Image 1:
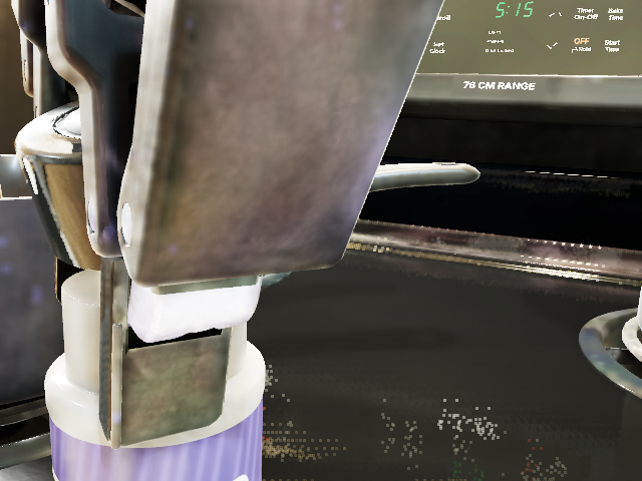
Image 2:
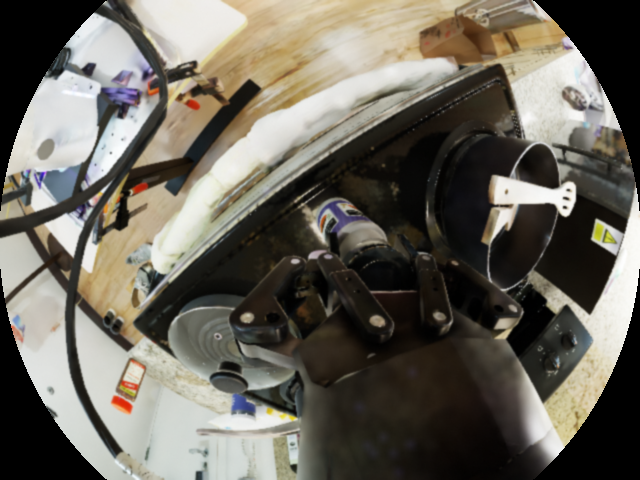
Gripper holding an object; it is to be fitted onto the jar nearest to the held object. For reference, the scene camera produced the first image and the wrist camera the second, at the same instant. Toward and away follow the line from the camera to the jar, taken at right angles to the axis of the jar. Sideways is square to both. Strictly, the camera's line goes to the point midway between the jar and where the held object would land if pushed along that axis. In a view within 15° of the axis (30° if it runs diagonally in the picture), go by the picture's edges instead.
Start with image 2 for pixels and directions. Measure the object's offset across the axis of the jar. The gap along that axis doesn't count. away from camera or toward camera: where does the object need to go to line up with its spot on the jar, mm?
away from camera, 3.1 mm

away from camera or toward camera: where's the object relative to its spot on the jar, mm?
toward camera, 3.1 mm

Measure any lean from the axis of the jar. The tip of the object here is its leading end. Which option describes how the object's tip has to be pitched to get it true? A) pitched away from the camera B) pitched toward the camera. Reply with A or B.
B

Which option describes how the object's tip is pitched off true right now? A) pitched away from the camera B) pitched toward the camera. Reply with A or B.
A

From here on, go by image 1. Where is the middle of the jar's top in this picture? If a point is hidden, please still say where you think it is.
(157, 280)

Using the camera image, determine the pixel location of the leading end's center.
(162, 213)

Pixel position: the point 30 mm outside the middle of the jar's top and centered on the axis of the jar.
(154, 140)

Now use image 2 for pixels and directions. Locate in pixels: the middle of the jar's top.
(370, 262)

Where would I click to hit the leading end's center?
(371, 274)

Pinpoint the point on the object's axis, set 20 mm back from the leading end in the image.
(379, 284)

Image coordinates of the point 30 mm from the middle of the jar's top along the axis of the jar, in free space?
(387, 285)

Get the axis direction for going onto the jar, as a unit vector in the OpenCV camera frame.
[-0.18, -0.40, 0.90]

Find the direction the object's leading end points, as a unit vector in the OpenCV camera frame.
[0.00, -0.15, 0.99]

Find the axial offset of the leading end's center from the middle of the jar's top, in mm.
15.5 mm

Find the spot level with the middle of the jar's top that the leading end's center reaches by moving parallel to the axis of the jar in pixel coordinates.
(363, 262)

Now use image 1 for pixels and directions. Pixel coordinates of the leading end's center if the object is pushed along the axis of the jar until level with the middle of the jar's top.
(164, 286)

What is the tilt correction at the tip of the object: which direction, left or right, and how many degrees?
Left, 11.5°

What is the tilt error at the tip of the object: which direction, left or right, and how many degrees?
Right, 11.5°
